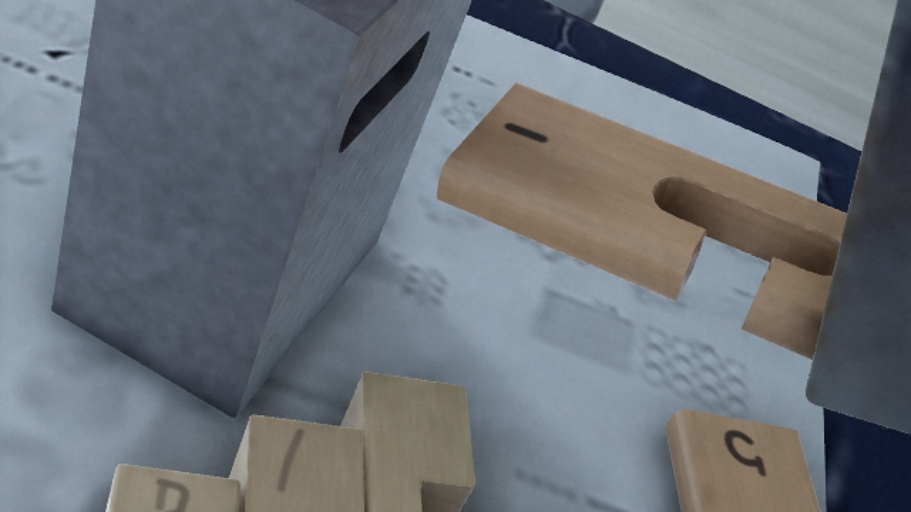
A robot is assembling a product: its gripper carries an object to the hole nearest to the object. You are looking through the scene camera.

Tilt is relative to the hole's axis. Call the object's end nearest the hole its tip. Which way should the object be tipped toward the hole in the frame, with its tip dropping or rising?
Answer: rising
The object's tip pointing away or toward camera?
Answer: away
